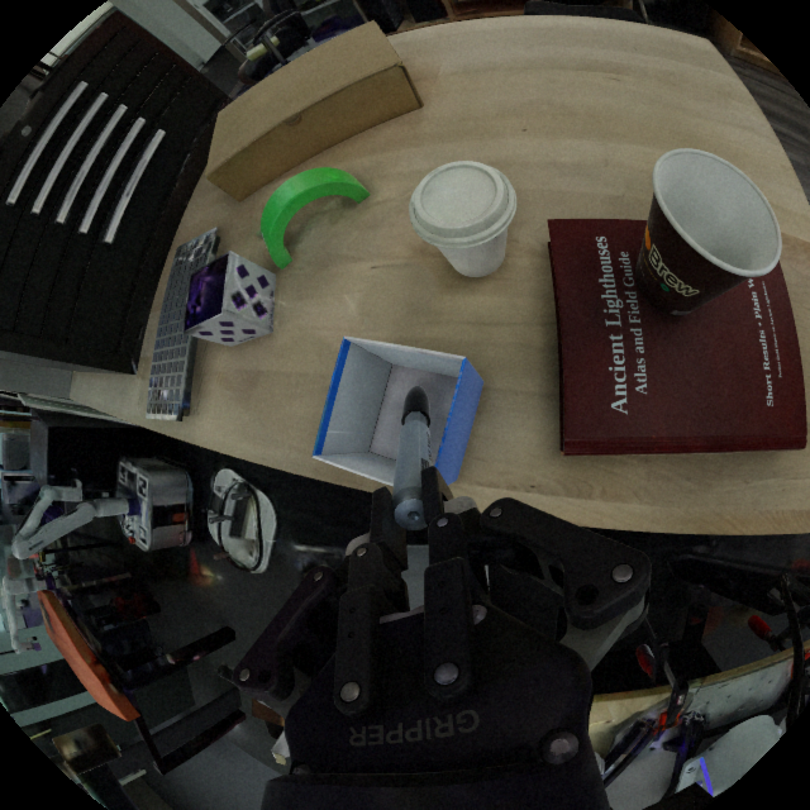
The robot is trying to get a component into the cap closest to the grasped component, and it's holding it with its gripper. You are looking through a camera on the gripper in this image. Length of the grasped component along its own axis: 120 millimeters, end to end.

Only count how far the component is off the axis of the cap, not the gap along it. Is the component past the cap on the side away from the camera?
No

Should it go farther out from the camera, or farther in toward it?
Farther out from the camera, 2.7 mm.

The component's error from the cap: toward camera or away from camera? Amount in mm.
Toward camera, 2.7 mm.

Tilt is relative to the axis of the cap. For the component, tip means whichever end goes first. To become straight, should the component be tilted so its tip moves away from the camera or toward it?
It should be tilted so its tip moves toward the camera.

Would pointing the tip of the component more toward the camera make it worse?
No
